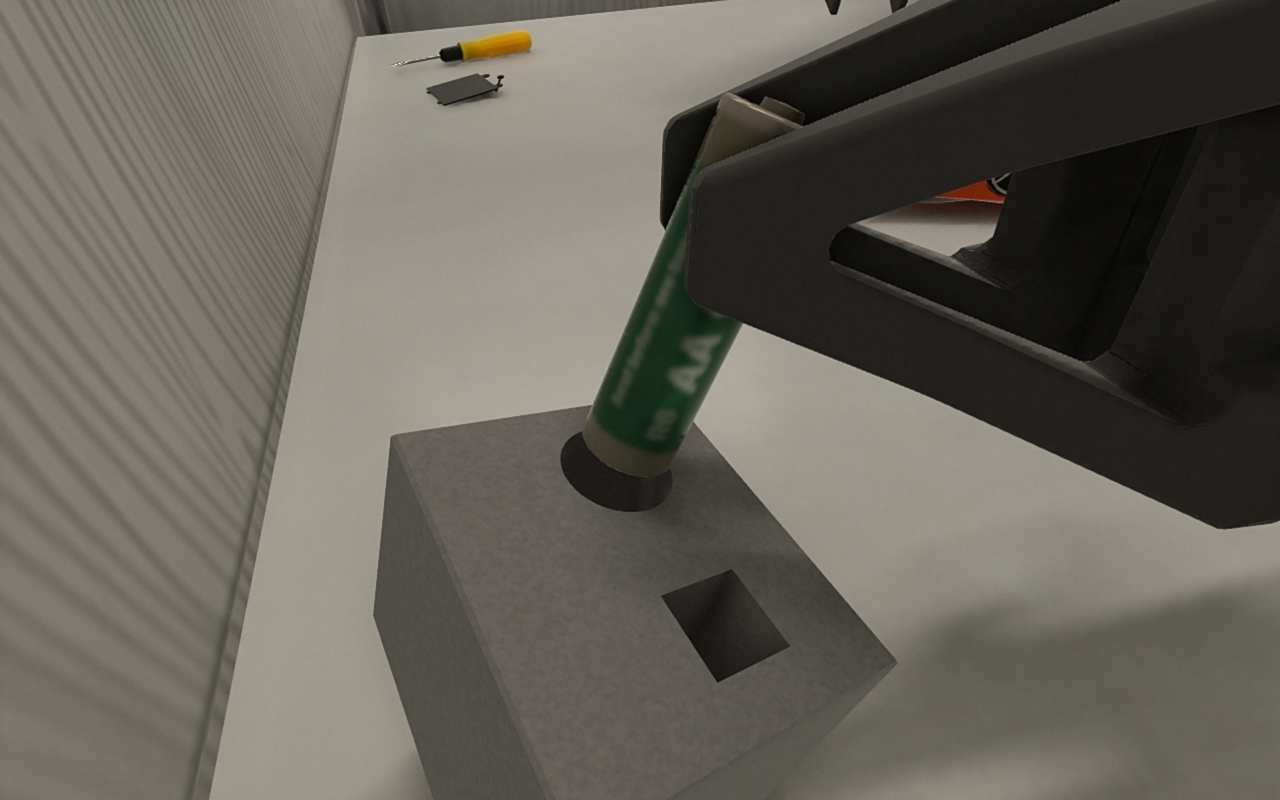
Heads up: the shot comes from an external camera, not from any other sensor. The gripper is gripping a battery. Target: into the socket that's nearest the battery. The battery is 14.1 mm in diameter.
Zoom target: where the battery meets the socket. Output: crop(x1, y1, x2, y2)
crop(460, 200, 790, 530)
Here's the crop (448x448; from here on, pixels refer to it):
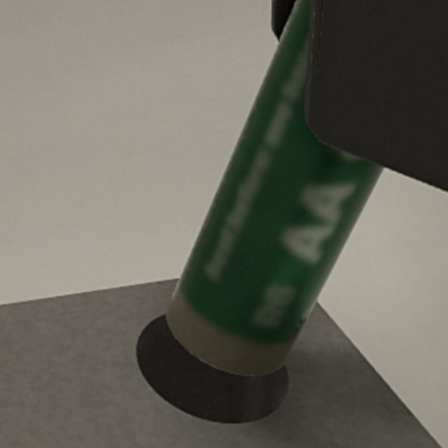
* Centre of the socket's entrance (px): (213, 363)
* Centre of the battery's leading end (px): (224, 339)
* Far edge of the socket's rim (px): (231, 317)
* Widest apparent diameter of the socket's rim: 159 px
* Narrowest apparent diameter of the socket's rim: 105 px
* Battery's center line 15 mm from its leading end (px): (277, 223)
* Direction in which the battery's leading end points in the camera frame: [-0.37, 0.81, 0.44]
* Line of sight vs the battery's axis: 59 degrees
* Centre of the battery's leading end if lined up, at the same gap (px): (222, 339)
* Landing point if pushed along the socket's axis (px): (215, 362)

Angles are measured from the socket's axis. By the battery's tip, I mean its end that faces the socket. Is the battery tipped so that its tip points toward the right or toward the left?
Its tip points toward the left.

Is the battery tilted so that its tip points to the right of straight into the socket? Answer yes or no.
no

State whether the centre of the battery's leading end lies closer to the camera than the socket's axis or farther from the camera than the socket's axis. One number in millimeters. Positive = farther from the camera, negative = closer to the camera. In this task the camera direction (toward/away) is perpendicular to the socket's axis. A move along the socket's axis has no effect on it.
0

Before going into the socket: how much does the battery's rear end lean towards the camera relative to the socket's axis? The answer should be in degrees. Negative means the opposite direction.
-9

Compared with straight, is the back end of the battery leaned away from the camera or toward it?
Away from the camera
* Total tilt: 9 degrees
